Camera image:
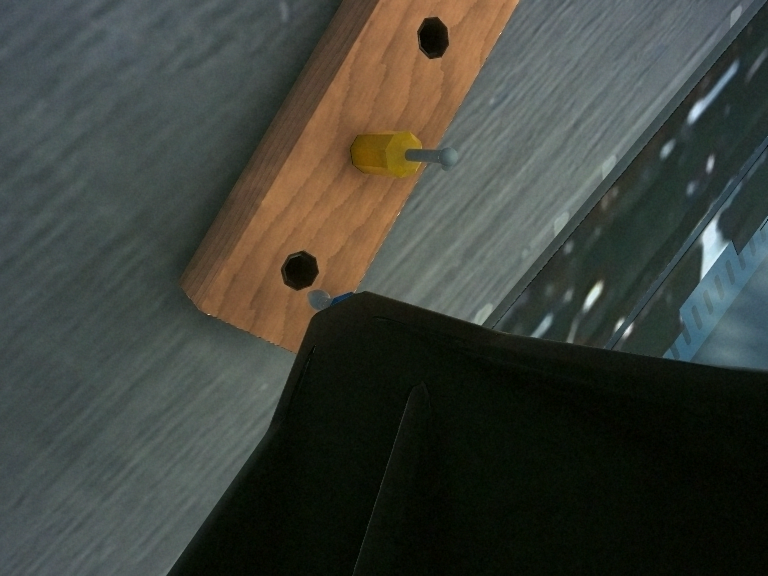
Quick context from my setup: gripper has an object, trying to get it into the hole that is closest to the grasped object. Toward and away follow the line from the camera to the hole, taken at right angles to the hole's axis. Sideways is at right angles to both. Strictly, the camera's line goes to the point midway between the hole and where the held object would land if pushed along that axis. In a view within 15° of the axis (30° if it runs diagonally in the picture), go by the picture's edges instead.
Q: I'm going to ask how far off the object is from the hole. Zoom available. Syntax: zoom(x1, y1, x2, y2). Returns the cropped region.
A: zoom(250, 240, 350, 340)
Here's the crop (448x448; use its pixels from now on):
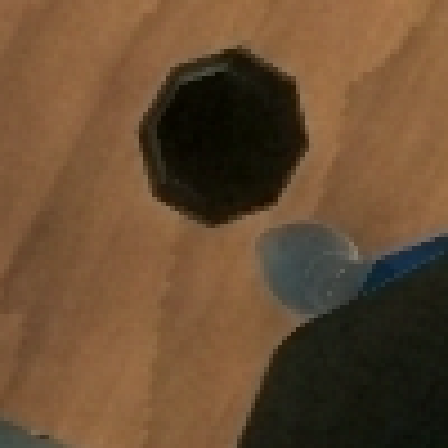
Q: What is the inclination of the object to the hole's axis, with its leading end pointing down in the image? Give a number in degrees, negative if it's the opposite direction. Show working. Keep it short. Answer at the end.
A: Leading end at (269, 244)
10 mm back along its center line: (359, 296)
If it were straight, that would be at (355, 298)
The difference has a component of 3.0 px up in the image
At about 21.79 px/mm, that's 3.0 / 21.79 = 0.1 mm
Its rear end leans asin(0.1 / 10) = 1° that way, so its leading end points down in the image
Answer: +1
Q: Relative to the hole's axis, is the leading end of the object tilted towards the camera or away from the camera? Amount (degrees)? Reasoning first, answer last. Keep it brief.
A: Leading end at (269, 244)
10 mm back along its center line: (359, 296)
If it were straight, that would be at (355, 298)
The difference has a component of 2.4 px away from the camera
At about 18.84 px/mm, that's 2.4 / 18.84 = 0.1 mm
Its rear end leans asin(0.1 / 10) = 1° that way, so its leading end points towards the camera
Answer: towards, 1°
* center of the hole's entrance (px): (224, 138)
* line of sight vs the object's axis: 28°
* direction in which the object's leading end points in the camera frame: [-0.53, -0.23, 0.82]
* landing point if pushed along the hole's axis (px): (212, 209)
